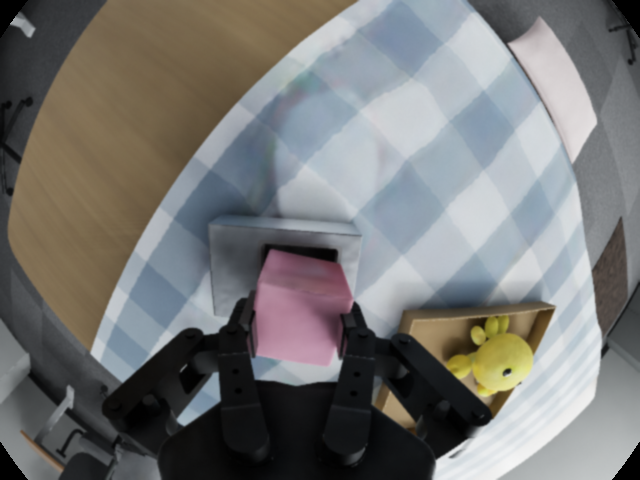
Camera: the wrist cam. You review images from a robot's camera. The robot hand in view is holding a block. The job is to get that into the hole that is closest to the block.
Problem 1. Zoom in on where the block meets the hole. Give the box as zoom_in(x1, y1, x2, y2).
zoom_in(210, 190, 380, 360)
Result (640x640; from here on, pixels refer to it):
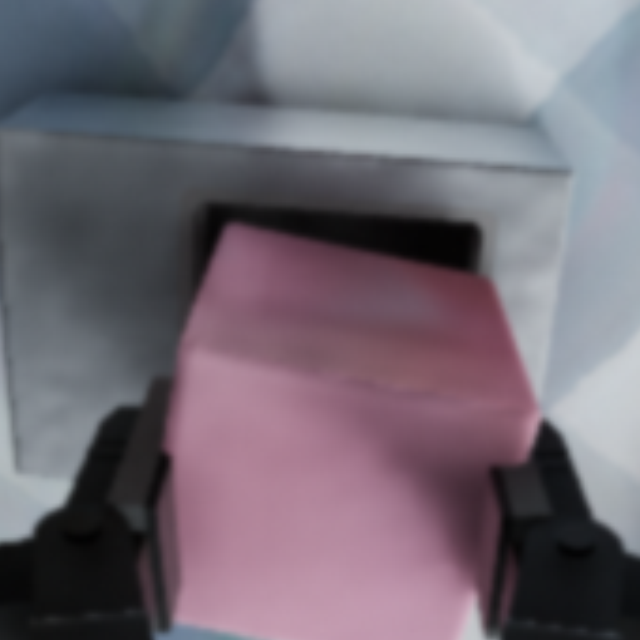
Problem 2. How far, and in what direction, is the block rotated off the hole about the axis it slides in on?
9 degrees clockwise
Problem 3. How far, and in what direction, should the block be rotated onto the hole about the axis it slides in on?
9 degrees counterclockwise
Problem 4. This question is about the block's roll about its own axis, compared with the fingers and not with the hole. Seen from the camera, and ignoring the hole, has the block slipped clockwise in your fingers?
Yes
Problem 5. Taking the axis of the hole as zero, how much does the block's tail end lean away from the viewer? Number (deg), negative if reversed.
0
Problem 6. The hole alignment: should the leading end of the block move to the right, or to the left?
Left
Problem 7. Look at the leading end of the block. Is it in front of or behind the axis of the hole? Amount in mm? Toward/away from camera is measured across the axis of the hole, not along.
Behind, 4.7 mm
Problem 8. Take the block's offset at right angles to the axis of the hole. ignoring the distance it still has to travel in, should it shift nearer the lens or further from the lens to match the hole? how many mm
nearer the lens, 4.7 mm
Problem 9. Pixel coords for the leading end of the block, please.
(333, 369)
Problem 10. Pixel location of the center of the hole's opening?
(329, 344)
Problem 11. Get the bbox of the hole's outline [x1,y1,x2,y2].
[192, 200, 484, 469]
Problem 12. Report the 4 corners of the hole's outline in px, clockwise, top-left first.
(193, 200), (484, 222), (453, 469), (192, 449)
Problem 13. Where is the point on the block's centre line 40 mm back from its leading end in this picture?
(329, 492)
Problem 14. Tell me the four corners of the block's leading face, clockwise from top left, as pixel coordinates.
(226, 218), (496, 275), (429, 498), (183, 451)
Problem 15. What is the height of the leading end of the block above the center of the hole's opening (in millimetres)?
0.7 mm
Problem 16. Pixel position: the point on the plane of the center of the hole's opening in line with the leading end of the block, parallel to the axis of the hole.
(333, 367)
